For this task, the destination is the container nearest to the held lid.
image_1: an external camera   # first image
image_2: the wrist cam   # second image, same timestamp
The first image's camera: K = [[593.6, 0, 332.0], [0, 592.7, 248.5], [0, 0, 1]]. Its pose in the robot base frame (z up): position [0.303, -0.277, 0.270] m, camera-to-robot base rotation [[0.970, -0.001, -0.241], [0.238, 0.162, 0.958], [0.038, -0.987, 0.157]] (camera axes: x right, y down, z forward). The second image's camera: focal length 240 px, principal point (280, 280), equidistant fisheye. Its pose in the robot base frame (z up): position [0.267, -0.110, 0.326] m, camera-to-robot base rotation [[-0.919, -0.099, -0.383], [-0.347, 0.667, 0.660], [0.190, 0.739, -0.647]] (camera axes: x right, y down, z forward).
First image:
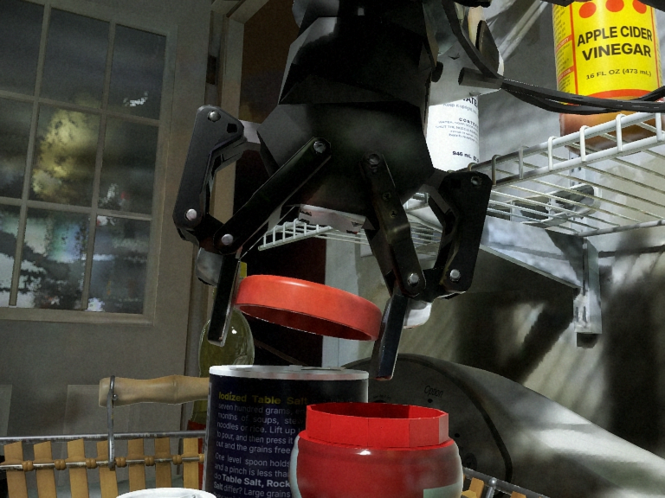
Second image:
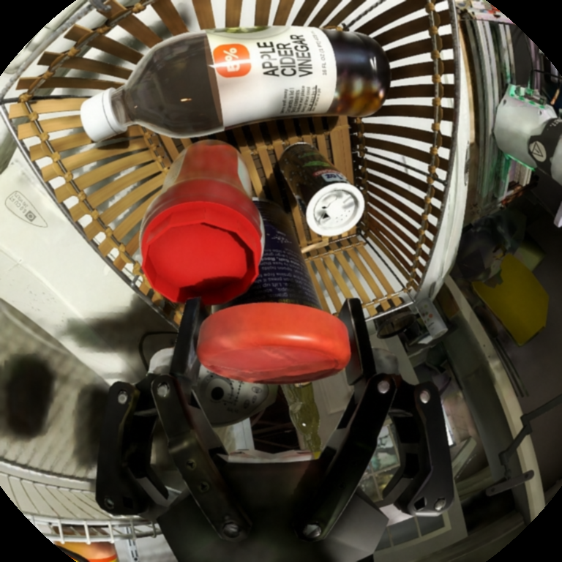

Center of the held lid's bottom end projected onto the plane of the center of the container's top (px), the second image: (262, 282)
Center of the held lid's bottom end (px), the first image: (305, 324)
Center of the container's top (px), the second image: (199, 270)
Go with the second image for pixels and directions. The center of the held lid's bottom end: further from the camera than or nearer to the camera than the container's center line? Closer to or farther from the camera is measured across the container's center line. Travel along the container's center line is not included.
Further
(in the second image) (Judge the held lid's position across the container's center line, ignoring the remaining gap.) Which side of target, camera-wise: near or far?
Far.
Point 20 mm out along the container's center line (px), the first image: (377, 360)
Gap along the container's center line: 34 mm
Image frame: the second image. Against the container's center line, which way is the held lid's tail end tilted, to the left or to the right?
Left
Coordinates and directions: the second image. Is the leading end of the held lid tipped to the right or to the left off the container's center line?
Right
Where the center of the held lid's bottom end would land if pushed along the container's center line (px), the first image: (301, 403)
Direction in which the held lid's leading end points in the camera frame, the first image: [-0.22, 0.94, -0.24]
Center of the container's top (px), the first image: (376, 409)
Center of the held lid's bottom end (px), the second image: (273, 340)
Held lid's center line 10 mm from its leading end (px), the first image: (310, 302)
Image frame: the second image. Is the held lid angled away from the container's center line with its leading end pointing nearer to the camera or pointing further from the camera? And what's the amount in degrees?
Nearer, 5.0°
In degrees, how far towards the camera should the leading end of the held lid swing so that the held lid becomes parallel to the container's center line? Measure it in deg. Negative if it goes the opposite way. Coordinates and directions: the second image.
-5.0
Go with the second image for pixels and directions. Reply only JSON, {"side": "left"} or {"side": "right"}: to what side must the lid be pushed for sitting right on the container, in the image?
{"side": "left"}
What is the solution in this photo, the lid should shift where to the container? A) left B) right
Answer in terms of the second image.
A
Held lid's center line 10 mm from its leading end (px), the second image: (273, 361)
